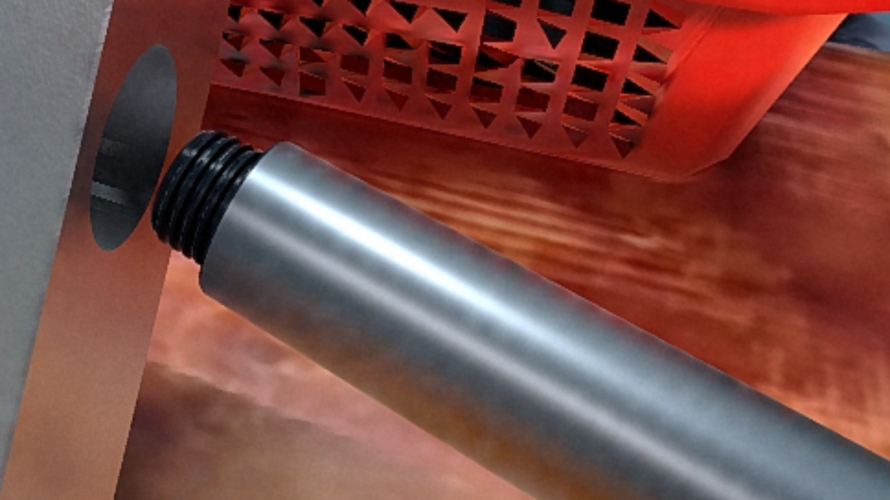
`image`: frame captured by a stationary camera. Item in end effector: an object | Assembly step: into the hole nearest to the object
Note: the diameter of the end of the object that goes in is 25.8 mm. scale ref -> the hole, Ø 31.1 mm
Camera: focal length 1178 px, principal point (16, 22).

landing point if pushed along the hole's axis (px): (153, 171)
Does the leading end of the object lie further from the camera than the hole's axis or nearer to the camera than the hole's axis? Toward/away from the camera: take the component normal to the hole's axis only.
further
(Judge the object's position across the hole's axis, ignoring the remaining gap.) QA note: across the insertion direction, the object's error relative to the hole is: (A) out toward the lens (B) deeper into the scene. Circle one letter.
B
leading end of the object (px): (182, 180)
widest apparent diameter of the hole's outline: 213 px
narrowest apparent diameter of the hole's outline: 67 px
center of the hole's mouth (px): (136, 148)
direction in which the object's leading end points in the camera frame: [-0.77, -0.42, 0.47]
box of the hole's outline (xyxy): [90, 44, 176, 250]
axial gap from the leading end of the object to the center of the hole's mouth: 4.7 mm
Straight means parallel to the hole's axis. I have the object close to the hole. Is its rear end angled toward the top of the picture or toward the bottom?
Bottom
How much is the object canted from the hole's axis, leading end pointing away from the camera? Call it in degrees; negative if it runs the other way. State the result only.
2
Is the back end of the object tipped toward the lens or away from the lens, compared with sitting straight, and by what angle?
Toward the lens, 2°
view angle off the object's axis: 72°
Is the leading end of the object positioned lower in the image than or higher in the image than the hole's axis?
lower
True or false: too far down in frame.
True
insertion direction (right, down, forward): [-0.88, -0.22, 0.43]
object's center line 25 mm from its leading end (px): (329, 264)
